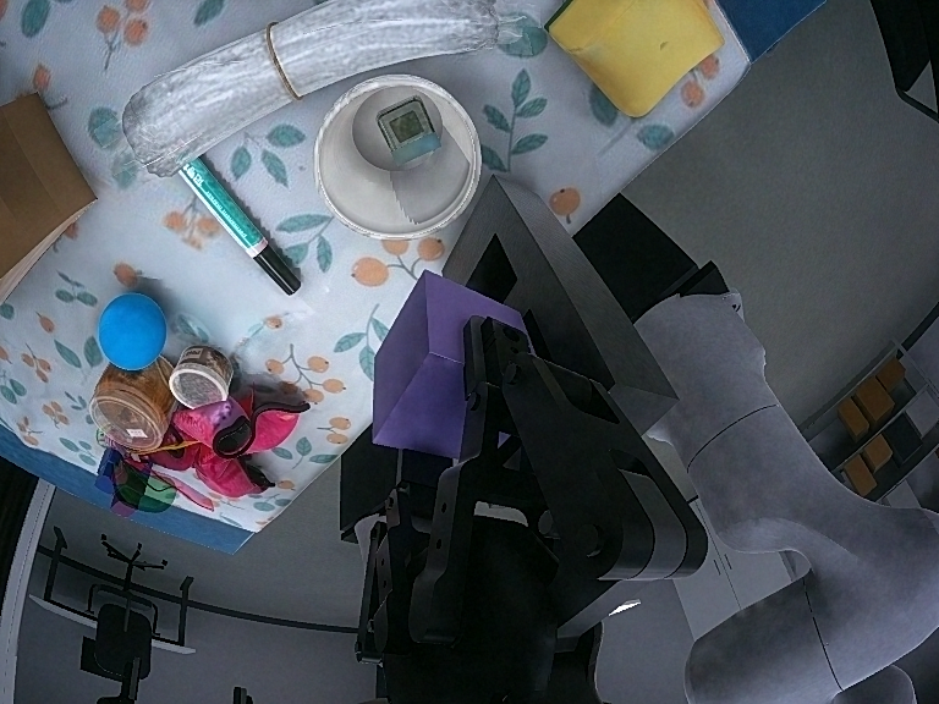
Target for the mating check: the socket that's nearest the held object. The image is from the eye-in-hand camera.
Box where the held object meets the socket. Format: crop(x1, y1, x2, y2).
crop(360, 220, 680, 540)
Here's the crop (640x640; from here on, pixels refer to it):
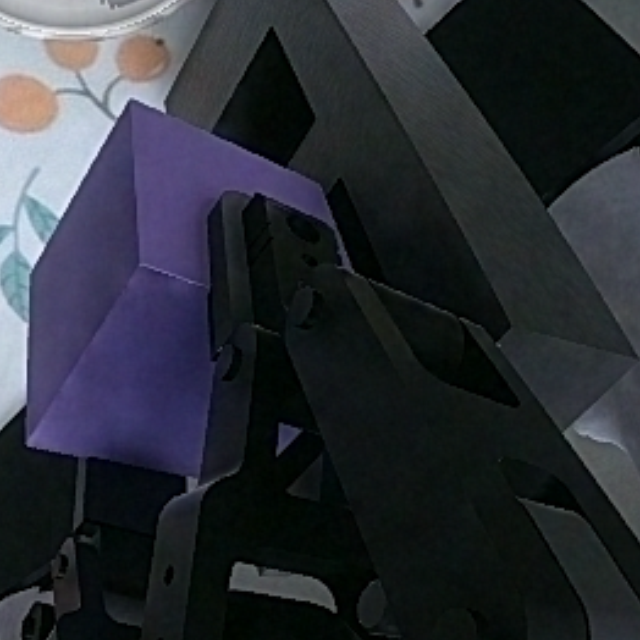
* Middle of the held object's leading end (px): (288, 334)
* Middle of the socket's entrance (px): (308, 339)
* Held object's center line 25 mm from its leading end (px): (187, 303)
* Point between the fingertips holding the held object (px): (192, 331)
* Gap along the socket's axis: 5.1 mm
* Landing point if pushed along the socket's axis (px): (308, 338)
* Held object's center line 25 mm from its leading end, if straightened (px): (185, 311)

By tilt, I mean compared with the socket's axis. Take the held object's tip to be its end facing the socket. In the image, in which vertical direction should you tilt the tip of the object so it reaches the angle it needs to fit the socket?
Up

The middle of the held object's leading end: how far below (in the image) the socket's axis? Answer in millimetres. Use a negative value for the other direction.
-0.2

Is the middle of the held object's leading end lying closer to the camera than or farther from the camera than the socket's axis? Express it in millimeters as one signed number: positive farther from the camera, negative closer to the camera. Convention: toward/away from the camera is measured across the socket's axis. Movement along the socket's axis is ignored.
0.3

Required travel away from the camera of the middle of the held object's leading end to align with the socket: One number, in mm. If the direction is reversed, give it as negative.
-0.3
